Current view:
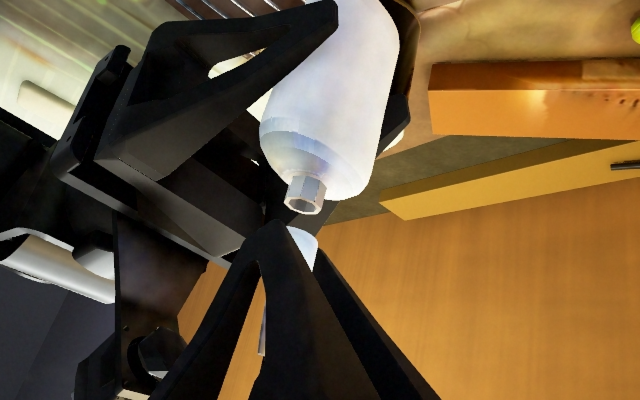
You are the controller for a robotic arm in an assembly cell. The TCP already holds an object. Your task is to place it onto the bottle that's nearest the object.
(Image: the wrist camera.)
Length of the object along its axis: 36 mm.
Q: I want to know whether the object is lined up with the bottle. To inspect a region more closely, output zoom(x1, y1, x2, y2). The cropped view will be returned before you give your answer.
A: zoom(150, 160, 390, 400)
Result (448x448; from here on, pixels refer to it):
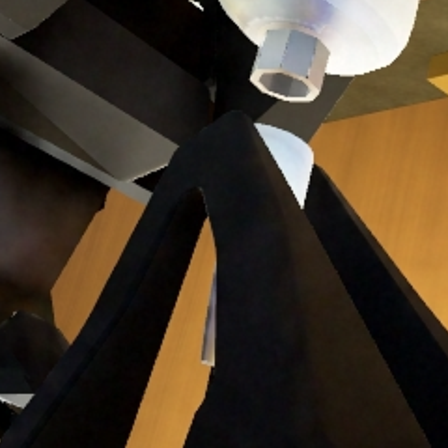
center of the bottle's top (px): [284, 85]
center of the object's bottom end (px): [265, 148]
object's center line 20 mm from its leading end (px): [235, 262]
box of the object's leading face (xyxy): [216, 123, 313, 172]
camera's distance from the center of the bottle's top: 14.5 cm
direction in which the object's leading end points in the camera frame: [0.20, -0.82, 0.53]
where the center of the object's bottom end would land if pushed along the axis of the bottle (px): [283, 87]
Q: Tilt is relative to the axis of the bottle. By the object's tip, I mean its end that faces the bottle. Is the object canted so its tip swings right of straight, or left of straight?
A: Left
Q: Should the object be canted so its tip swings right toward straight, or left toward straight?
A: Right
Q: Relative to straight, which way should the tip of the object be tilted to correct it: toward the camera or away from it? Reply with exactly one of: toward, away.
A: toward
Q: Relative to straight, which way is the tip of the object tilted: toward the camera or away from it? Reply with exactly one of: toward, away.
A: away
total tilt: 7 degrees
